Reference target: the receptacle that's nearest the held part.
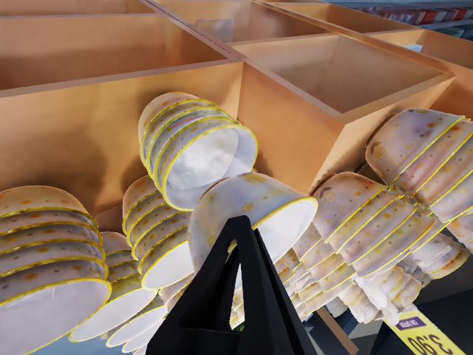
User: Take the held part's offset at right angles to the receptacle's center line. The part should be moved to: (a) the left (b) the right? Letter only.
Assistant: b
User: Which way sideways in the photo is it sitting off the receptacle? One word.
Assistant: left
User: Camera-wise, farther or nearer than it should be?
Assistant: Nearer
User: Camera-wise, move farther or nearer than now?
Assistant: Farther
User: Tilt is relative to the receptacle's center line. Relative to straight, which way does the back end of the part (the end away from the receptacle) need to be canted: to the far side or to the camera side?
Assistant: Far side
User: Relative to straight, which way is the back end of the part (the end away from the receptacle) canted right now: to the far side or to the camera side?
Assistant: Camera side
